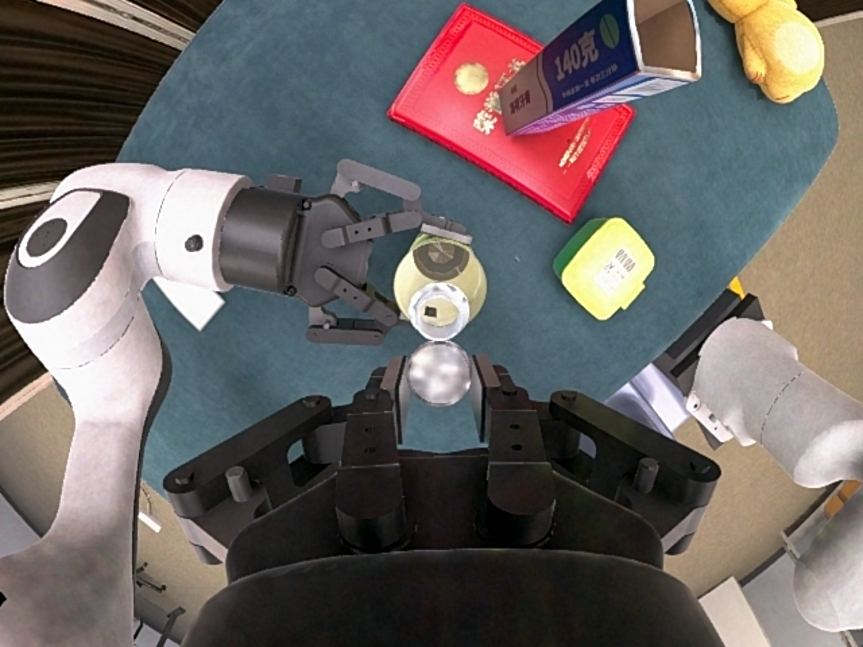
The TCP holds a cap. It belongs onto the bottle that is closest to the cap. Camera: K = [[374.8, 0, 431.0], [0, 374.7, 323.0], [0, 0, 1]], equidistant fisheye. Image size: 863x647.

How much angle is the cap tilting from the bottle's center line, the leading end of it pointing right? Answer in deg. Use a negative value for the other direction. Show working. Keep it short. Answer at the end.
Leading end at (439, 371)
10 mm back along its center line: (439, 373)
If it were straight, that would be at (439, 382)
The difference has a component of 0.0 px right
At about 2.43 px/mm, that's 0.0 / 2.43 = 0.0 mm
Its rear end leans asin(0.0 / 10) = 0° that way
So: 0
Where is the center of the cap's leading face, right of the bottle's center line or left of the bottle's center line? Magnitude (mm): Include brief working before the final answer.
Leading end at (439, 371), bottle at (439, 318)
Gap along the axis ≈ 32.2 mm
Pushed straight on, it lands at (439, 341)
Its miss has a component of 0.7 px right
Scale that way ≈ 1.96 px/mm
Offset = 0.7 / 1.96 = 0.4 mm
So: 0.4 mm right
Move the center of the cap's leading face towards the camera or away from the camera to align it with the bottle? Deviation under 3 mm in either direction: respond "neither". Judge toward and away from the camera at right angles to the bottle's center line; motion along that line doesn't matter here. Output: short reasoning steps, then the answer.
Leading end at (439, 371), bottle at (439, 318)
Gap along the axis ≈ 32.2 mm
Pushed straight on, it lands at (439, 341)
Its miss has a component of 23.2 px away from the camera
Scale that way ≈ 1.82 px/mm
Offset = 23.2 / 1.82 = 12.7 mm
So: Towards
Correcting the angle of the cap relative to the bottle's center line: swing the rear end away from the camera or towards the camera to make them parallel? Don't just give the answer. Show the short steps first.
If it were straight, the cap would be seen about 28° from end-on
It's seen about 6° from end-on
Its rear end leans 28 - 6 = 22° towards the camera, so its leading end points away from the camera
So: Away
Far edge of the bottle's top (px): (438, 341)
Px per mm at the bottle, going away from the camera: 1.9
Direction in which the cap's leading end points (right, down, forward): [0.02, 0.02, 1.00]
